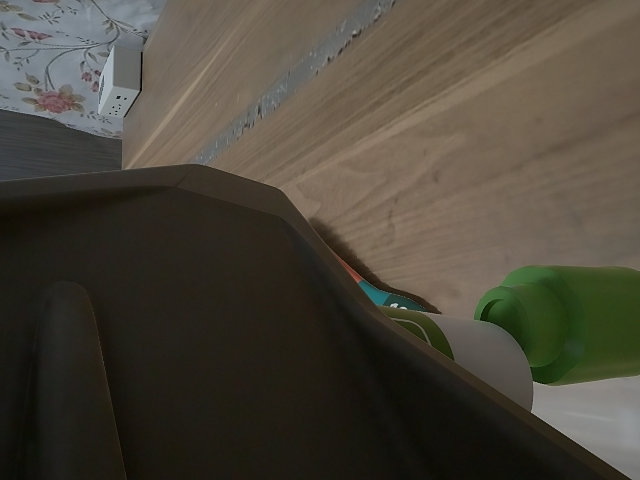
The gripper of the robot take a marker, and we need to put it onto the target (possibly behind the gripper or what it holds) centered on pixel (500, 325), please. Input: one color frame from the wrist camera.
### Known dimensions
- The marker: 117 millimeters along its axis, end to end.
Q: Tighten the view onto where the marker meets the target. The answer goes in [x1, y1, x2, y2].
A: [290, 140, 630, 480]
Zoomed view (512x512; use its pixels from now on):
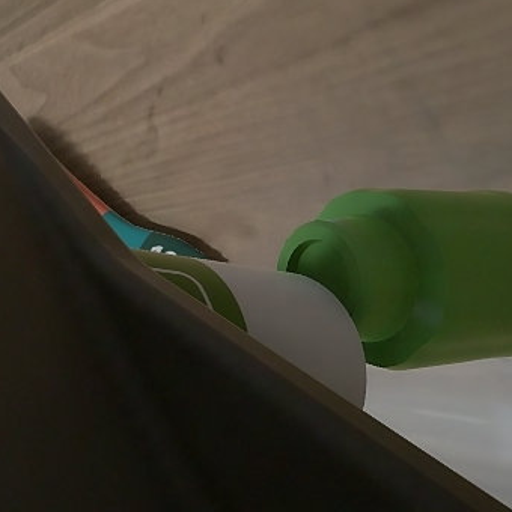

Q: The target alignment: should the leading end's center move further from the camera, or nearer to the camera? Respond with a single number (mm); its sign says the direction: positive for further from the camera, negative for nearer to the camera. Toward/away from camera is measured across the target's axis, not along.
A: -3

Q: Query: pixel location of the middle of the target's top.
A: (316, 279)

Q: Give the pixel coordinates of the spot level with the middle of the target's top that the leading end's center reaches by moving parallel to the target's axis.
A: (300, 368)

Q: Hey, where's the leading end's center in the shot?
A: (285, 369)

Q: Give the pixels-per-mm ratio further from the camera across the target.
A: 8.8

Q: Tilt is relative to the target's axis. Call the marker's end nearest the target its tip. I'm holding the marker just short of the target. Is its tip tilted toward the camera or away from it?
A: Away from the camera.

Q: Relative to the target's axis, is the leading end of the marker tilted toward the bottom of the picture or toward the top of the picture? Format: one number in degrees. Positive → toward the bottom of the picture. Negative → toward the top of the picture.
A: +6

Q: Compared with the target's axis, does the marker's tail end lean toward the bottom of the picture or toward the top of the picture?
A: up
